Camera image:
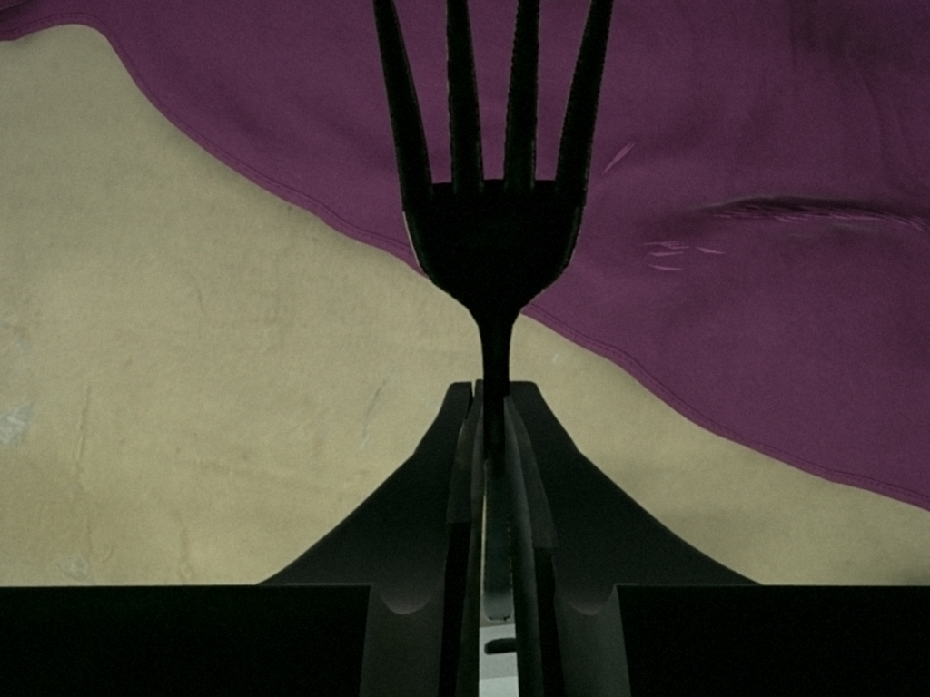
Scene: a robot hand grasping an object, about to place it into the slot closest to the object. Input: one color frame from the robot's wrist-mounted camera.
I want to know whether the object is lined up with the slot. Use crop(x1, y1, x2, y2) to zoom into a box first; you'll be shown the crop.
crop(430, 537, 590, 697)
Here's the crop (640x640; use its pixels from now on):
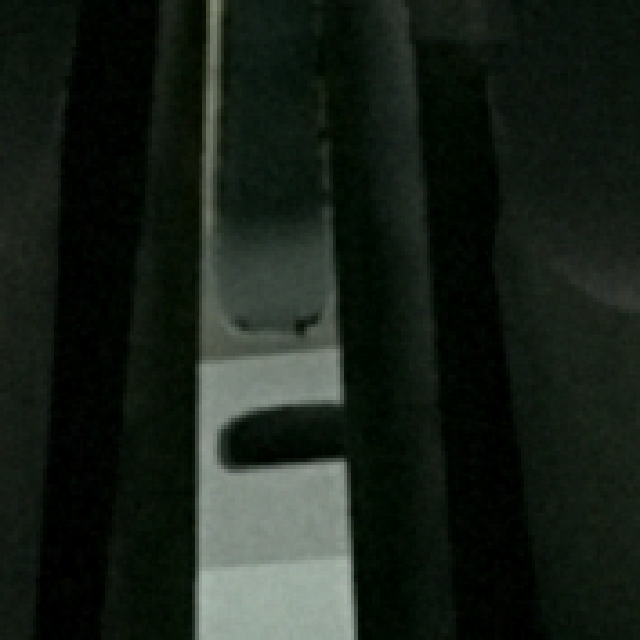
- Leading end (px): (273, 330)
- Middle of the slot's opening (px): (291, 434)
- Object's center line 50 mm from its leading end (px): (273, 79)
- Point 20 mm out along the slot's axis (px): (208, 354)
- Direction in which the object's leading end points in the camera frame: [0.03, 0.56, 0.83]
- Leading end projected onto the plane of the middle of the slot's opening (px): (328, 387)
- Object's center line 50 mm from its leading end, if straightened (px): (29, 79)
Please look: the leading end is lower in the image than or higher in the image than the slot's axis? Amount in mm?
Higher, 3 mm
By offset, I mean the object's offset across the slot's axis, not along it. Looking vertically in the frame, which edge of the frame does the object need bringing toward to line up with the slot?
The bottom edge
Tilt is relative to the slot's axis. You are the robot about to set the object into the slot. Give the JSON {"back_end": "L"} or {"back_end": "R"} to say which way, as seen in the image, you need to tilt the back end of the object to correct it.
{"back_end": "L"}
